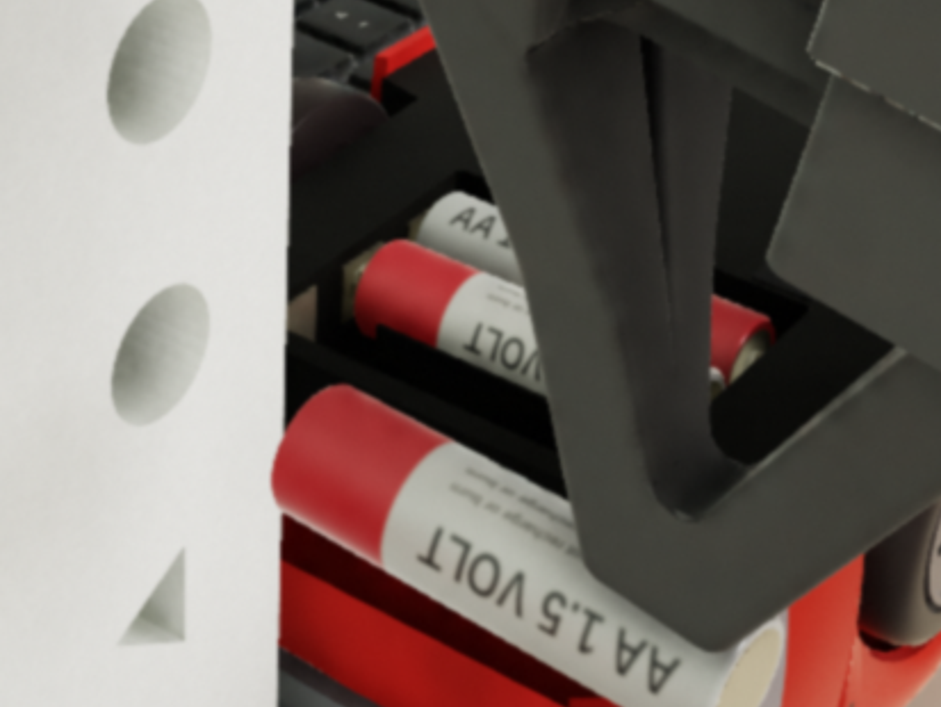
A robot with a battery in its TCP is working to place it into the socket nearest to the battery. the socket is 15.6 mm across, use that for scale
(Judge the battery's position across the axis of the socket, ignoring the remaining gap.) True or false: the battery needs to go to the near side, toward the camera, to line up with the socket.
False

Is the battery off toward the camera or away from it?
toward

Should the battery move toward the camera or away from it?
away

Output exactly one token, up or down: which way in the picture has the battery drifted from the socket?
down

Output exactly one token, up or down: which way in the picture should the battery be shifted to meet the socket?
up

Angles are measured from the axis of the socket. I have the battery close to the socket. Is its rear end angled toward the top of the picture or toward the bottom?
Bottom

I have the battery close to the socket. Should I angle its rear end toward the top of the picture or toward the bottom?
Top

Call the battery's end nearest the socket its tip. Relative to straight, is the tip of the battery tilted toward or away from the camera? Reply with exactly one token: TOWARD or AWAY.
TOWARD

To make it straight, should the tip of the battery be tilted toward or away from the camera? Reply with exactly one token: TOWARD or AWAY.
AWAY

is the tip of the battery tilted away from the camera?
no
